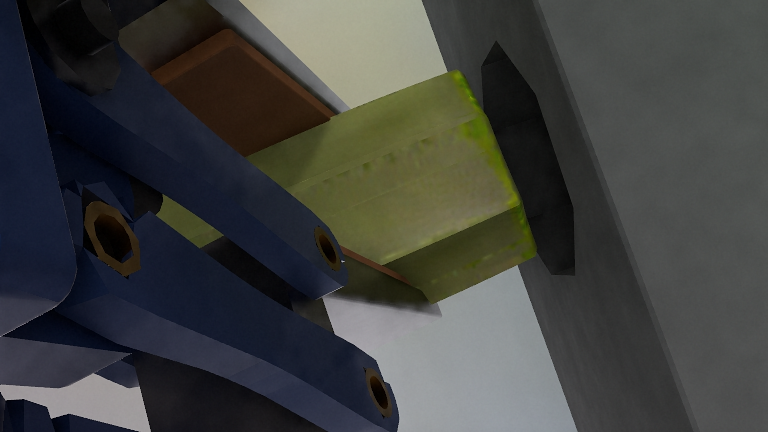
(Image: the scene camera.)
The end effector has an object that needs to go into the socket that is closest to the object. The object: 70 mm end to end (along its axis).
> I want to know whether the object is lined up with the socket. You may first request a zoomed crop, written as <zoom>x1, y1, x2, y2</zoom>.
<zoom>210, 0, 600, 390</zoom>
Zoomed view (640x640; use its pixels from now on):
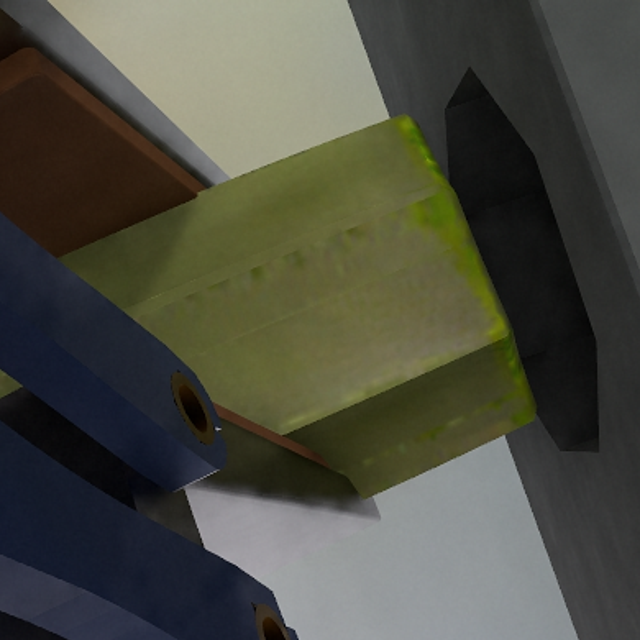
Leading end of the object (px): x=472, y=265
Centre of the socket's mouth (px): x=513, y=266
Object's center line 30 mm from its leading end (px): x=235, y=365
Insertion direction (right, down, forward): [0.94, -0.32, 0.08]
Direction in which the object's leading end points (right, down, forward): [0.92, -0.39, -0.07]
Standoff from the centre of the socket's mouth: 3.3 mm
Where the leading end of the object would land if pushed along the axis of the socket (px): x=498, y=256
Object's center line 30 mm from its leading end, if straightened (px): x=228, y=348
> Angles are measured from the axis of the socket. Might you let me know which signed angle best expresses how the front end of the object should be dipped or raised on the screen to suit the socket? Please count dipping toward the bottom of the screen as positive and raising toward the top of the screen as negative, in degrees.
+4°
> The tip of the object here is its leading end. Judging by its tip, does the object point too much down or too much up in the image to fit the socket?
up
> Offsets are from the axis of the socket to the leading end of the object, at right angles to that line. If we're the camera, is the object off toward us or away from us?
away from us
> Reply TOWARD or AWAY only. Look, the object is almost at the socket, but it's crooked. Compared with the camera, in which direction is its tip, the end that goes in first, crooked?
TOWARD
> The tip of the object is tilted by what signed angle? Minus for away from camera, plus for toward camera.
+8°
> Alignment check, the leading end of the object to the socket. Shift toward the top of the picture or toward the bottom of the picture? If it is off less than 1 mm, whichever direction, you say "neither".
Down
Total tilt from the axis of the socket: 9°
